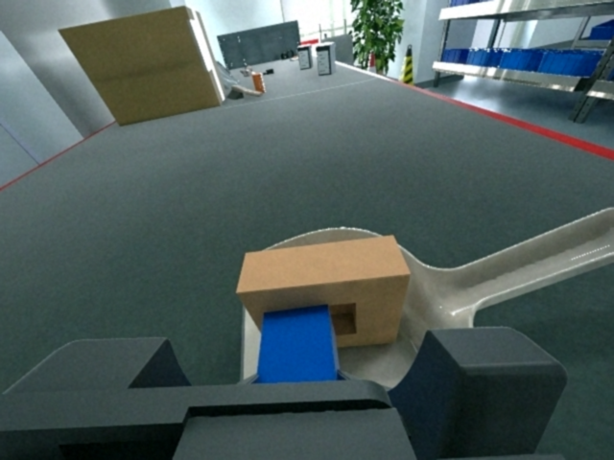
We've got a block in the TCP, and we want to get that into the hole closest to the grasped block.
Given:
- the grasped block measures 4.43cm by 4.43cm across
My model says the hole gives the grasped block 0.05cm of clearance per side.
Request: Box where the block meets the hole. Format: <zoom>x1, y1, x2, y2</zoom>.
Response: <zoom>170, 240, 390, 460</zoom>
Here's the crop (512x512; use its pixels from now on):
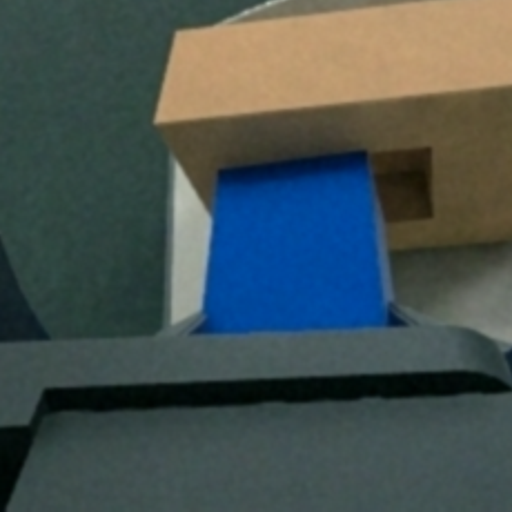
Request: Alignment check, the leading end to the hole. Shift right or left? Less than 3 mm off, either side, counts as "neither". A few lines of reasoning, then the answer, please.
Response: Leading end at (306,196), hole at (360,192)
Gap along the axis ≈ 0.8 mm
Pushed straight in, it lands at (306,193)
Its miss has a component of 54.5 px left
Scale that way ≈ 3.16 px/mm
Offset = 54.5 / 3.16 = 17.2 mm
Answer: Right
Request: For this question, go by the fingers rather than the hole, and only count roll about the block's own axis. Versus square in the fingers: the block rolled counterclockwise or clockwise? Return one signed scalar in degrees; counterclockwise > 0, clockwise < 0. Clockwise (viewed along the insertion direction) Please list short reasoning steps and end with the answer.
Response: Across its leading end, its midline runs from (238,204) to (375,187)
Square in the fingers, that would run from (235,197) to (376,194)
So it's rolled about 12° counterclockwise
Answer: 12
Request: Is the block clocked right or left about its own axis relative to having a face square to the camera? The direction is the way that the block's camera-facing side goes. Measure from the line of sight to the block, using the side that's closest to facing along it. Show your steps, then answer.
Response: Across its leading end, its midline runs from (238,204) to (375,187)
Square to the camera, that would run from (235,198) to (376,194)
So it's rolled about 11° left
Answer: Left
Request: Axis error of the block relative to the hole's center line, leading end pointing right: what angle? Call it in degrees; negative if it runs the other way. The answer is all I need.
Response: -1
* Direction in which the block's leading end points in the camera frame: [-0.03, -0.65, 0.76]
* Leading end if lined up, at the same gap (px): (361,194)
